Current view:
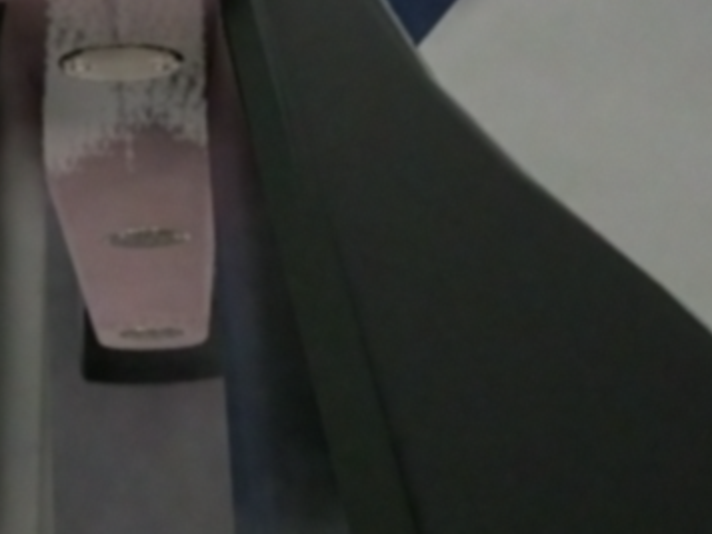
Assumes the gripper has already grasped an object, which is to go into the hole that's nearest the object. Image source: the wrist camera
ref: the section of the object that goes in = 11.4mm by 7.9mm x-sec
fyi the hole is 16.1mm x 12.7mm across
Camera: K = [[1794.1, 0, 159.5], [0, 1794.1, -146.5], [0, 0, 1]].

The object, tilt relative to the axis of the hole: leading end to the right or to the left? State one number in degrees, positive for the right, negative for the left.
1

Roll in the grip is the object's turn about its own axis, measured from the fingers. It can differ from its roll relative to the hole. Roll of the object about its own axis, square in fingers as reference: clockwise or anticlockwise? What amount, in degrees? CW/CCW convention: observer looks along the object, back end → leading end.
Clockwise, 2°

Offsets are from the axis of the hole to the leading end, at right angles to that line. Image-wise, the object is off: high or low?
High

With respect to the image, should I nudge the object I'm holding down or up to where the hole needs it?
down

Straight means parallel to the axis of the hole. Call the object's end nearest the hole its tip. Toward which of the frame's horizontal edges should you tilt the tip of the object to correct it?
Toward the bottom edge

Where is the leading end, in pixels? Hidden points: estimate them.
(152, 314)

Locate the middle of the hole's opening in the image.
(154, 323)

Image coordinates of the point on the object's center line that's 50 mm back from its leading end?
(140, 211)

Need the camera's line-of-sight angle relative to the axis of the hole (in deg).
15°

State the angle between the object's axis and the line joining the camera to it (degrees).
9°

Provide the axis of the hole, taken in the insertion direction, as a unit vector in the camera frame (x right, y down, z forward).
[0.01, 0.49, 0.87]

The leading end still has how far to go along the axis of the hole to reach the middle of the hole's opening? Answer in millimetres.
Hard to tell from nearly end-on: probably 0 to 12 mm. A side view would settle it.

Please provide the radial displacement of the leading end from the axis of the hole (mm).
0.7 mm
